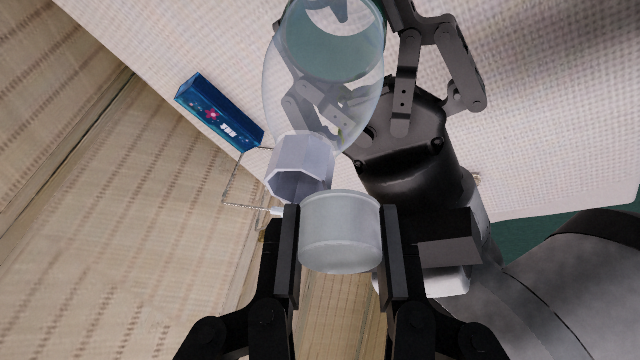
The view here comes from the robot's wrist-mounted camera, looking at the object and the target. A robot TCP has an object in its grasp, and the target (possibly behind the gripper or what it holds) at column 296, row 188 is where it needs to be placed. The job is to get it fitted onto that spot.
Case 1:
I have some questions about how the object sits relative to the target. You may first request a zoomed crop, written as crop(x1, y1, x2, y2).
crop(250, 100, 470, 320)
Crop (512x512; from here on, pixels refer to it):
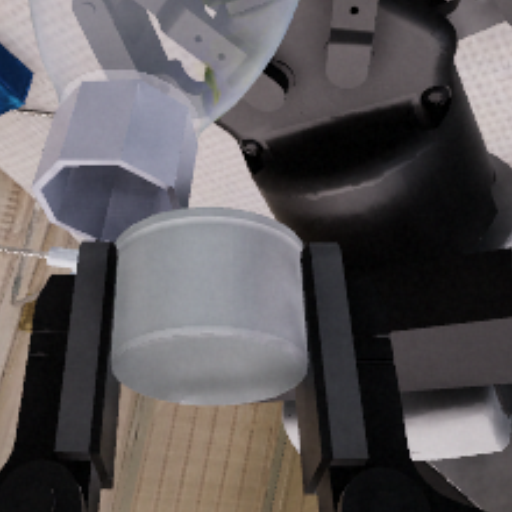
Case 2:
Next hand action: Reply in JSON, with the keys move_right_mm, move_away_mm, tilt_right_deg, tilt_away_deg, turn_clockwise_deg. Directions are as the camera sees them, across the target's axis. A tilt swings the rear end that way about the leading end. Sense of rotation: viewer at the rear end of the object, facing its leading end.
{"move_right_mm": -18.8, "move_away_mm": -6.5, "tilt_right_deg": -7, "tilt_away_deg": -1, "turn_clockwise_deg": 0}
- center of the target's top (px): (108, 206)
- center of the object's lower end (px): (208, 257)
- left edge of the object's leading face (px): (112, 250)
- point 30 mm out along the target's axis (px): (69, 369)
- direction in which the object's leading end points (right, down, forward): [0.03, -0.82, 0.56]
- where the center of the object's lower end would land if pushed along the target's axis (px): (209, 245)
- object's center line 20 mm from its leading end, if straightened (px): (193, 363)
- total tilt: 7°
